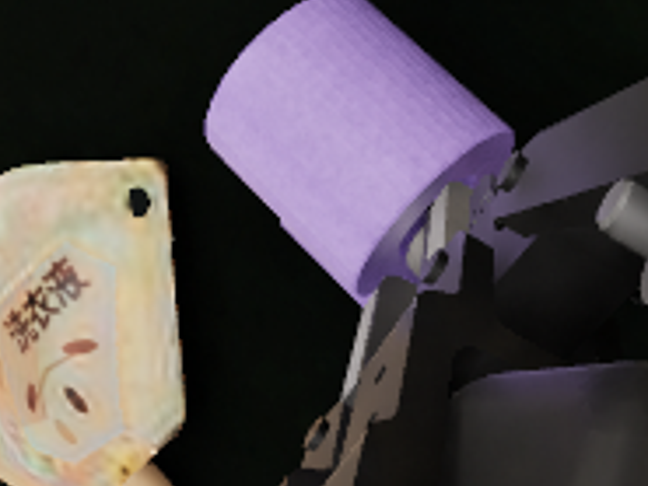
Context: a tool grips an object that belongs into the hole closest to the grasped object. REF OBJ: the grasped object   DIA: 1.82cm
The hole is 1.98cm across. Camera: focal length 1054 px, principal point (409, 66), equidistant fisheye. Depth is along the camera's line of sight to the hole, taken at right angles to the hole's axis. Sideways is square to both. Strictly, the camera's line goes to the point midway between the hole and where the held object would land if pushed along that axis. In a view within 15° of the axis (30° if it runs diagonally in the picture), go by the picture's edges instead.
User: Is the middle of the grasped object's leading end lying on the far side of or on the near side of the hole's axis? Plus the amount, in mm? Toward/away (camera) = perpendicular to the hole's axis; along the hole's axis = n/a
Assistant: Unclear from this view: probably between 4.0 mm to the near side and 8.0 mm to the far side. A closer look or another angle would help.

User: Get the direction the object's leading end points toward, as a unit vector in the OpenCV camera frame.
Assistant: [-0.62, -0.56, 0.55]

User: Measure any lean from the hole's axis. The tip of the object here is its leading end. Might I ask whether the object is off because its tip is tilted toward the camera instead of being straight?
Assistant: No

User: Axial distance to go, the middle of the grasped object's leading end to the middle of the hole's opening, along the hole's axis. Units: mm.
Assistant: 3.1 mm

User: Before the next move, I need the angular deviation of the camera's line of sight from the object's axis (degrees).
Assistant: 64.1

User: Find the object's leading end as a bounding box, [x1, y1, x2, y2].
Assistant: [404, 203, 469, 268]

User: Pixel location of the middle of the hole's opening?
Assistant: (437, 215)

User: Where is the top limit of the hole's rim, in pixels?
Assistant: (475, 176)

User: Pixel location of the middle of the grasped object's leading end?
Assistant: (437, 236)

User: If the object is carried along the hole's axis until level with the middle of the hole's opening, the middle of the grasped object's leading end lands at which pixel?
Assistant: (425, 225)
